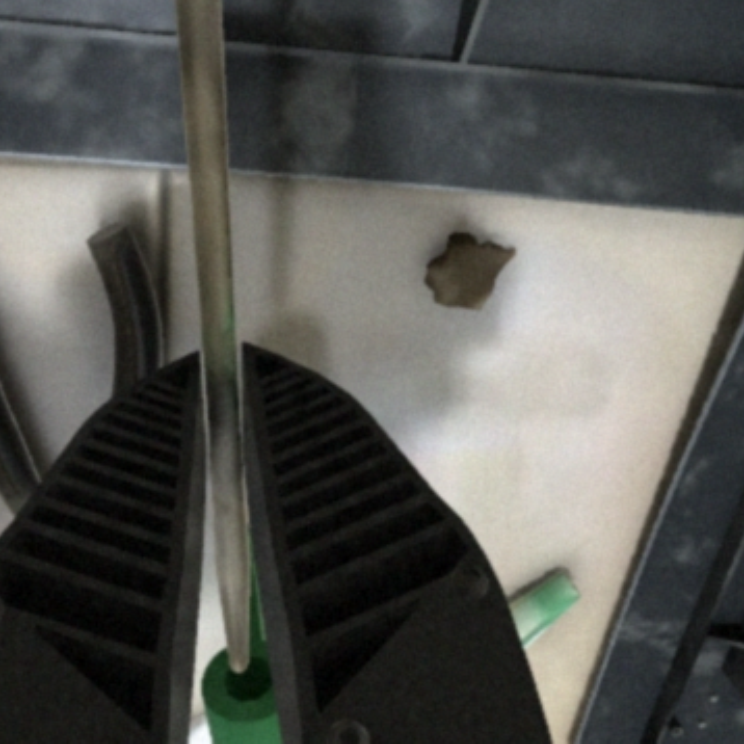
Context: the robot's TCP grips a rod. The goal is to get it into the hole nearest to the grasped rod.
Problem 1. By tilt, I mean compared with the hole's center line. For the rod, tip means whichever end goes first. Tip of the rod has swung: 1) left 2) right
1
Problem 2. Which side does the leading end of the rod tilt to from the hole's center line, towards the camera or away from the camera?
away
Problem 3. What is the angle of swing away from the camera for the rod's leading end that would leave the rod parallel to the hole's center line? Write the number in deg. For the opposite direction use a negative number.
-15
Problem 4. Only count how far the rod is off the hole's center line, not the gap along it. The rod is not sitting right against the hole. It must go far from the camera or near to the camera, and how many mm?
Far from the camera, by 3.6 mm.
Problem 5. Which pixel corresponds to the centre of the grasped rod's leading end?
(238, 663)
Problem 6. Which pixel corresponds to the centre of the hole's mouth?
(249, 678)
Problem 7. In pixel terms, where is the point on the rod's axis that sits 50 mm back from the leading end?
(230, 519)
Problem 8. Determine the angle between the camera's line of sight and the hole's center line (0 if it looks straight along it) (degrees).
41 deg
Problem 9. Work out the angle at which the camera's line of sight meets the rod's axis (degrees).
27 deg
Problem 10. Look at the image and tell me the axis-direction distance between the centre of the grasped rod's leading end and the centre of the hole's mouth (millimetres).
9.2 mm
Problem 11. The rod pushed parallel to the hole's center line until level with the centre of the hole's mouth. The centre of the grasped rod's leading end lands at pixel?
(244, 693)
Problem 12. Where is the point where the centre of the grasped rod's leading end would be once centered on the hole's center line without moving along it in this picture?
(243, 648)
